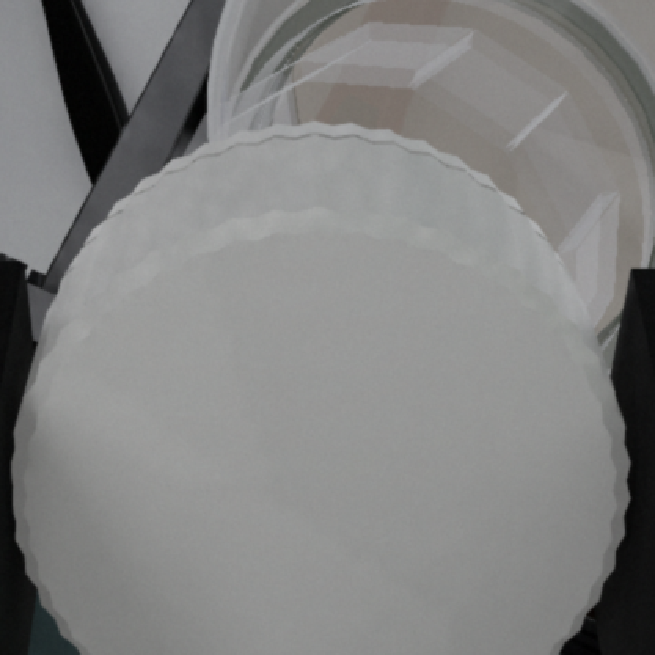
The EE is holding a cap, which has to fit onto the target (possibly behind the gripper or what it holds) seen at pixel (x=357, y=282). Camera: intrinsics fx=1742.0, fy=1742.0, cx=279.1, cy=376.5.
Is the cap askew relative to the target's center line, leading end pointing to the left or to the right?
left

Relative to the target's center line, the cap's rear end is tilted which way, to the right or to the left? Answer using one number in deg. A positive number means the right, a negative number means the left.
21.3

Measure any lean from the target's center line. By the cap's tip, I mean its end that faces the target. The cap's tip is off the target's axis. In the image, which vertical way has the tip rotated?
Up

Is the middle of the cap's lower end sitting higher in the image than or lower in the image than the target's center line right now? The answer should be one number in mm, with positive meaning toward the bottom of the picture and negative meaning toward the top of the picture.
5

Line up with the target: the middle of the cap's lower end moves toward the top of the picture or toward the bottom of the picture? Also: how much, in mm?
up, 5 mm
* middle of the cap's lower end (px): [315, 381]
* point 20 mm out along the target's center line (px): [253, 382]
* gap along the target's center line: 8 mm
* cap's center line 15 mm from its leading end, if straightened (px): [232, 468]
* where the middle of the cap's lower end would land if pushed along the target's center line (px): [352, 343]
